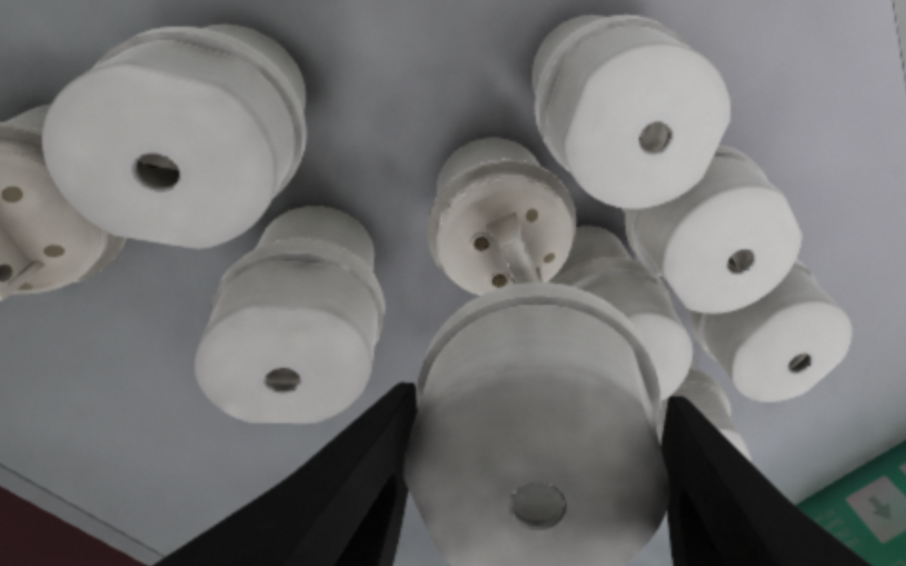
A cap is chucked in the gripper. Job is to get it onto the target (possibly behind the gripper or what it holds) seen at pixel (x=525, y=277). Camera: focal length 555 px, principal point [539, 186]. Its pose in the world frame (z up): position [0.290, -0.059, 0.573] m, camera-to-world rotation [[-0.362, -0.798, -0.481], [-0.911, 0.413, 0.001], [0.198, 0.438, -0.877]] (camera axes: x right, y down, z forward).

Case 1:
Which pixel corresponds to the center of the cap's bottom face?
[538, 390]

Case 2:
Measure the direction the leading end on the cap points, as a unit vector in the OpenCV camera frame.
[0.00, -0.24, 0.97]

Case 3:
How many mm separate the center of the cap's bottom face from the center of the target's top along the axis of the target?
41.1 mm

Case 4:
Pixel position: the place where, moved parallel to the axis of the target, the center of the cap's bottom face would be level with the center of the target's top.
[509, 279]

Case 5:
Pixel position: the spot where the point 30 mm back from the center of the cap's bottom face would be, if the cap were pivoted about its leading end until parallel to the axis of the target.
[573, 526]

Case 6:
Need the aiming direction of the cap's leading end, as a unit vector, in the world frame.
[-0.27, -0.10, -0.96]

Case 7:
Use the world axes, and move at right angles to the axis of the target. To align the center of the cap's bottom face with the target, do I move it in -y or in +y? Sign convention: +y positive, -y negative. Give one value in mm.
-4.1

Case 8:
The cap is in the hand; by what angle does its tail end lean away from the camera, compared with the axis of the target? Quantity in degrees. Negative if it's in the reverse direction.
-15

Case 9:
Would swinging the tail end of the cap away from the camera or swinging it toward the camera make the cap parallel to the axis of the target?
away

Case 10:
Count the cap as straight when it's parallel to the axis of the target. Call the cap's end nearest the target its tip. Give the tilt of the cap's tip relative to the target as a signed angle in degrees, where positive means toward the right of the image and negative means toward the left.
+8°

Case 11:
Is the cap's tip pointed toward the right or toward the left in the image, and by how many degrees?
Toward the right, 8°

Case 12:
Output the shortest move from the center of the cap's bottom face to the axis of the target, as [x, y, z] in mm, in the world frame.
[-1.6, -4.1, 0.0]
